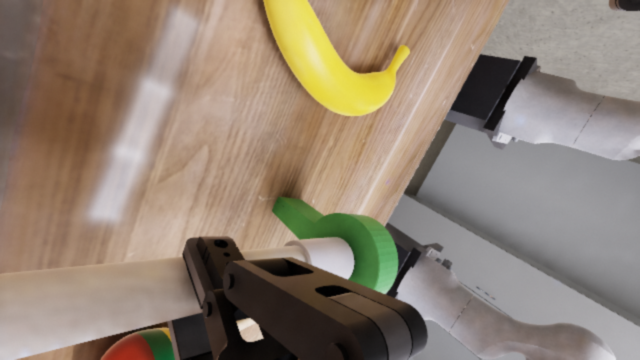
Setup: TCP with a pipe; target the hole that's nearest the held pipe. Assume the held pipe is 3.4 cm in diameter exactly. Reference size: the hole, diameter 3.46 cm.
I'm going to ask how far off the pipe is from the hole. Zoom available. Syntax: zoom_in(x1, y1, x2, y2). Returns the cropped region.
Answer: zoom_in(290, 200, 390, 300)
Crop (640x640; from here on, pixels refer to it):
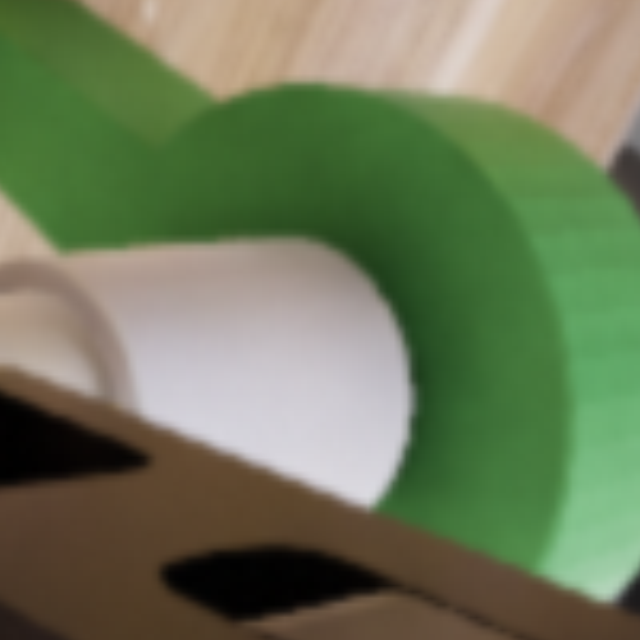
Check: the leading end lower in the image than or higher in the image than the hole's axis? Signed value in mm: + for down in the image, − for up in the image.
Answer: -0.4
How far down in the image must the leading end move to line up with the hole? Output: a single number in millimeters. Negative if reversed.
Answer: 0.4
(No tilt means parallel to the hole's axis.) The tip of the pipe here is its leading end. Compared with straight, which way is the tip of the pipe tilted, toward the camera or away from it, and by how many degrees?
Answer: Toward the camera, 5.1°
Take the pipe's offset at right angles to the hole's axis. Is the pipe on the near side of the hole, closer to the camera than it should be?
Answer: Yes
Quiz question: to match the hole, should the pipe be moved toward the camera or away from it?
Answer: Away from it
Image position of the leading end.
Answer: (298, 381)
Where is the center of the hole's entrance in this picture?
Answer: (296, 385)
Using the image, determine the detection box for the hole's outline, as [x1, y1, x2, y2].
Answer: [187, 243, 416, 532]
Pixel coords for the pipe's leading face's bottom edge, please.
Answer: (323, 529)
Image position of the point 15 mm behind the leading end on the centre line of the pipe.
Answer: (214, 395)
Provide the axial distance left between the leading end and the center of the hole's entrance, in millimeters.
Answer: 5.8
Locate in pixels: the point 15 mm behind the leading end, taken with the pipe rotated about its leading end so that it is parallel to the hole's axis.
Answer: (222, 392)
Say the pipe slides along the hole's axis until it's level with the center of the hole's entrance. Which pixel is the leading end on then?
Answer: (325, 376)
